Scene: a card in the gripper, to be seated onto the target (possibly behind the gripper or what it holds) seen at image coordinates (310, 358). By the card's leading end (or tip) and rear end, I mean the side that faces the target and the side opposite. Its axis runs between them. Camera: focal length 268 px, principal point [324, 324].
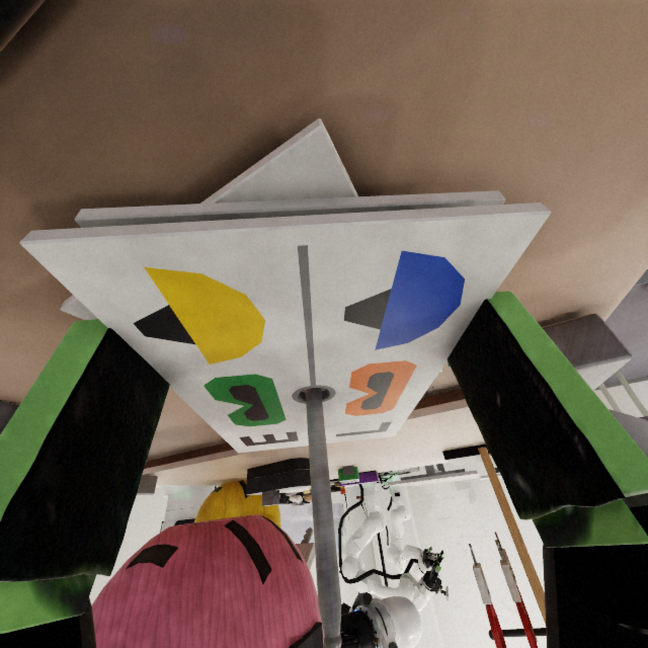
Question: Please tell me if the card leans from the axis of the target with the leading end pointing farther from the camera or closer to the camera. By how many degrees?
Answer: Farther, 4 degrees
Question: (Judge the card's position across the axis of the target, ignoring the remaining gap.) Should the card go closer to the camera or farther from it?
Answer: Farther
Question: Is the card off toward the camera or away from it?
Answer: toward
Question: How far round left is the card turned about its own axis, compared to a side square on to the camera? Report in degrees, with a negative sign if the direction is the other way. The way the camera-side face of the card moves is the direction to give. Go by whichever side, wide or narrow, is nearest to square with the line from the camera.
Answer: 0
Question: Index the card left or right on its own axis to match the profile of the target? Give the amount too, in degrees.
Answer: 0 degrees
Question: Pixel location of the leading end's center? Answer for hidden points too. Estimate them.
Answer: [313, 385]
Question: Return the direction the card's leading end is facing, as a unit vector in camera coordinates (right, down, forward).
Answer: [-0.10, -0.78, 0.62]
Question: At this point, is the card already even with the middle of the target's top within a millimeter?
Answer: No
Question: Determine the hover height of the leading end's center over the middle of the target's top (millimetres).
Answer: 10.7 mm
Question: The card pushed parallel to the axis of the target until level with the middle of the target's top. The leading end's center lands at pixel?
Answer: [310, 353]
